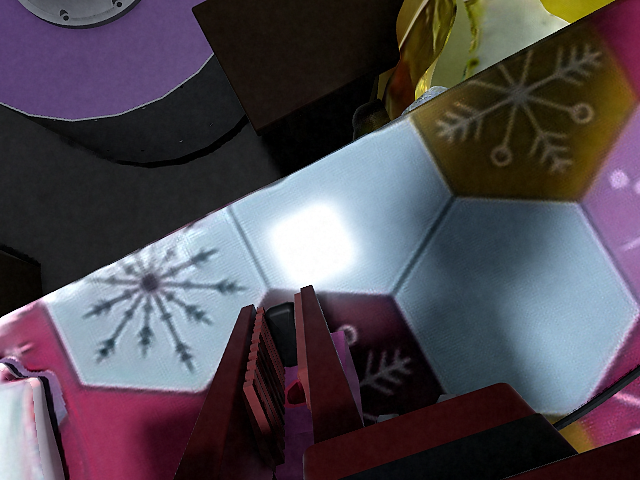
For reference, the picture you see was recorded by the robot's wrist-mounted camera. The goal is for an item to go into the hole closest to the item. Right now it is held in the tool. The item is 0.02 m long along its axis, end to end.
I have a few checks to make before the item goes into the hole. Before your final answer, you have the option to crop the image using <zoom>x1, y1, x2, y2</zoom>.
<zoom>200, 240, 410, 450</zoom>
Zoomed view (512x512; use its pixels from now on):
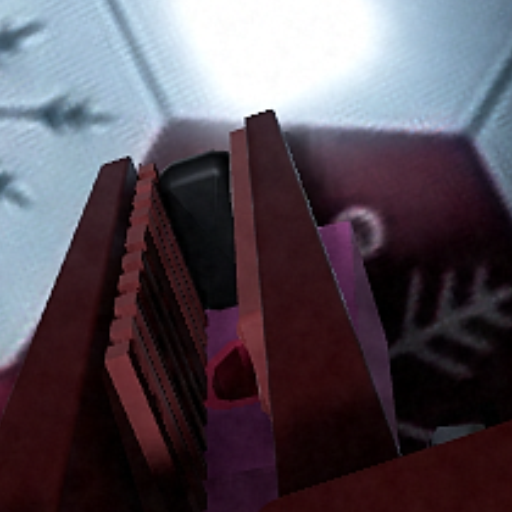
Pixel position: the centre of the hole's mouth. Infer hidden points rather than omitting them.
x=264, y=365
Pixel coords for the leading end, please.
x=242, y=300
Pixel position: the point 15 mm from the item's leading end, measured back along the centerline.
x=203, y=193
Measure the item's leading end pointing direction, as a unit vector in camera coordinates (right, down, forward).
[0.31, 0.93, 0.20]
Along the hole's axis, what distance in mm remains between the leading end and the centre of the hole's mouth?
14 mm
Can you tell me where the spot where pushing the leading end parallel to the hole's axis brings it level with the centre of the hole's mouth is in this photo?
x=273, y=385
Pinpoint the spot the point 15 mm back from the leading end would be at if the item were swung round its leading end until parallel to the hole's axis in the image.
x=207, y=200
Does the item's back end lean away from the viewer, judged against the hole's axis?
Yes
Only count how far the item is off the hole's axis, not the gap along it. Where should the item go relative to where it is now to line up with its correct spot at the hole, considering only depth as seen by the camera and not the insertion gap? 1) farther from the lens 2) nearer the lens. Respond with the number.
1
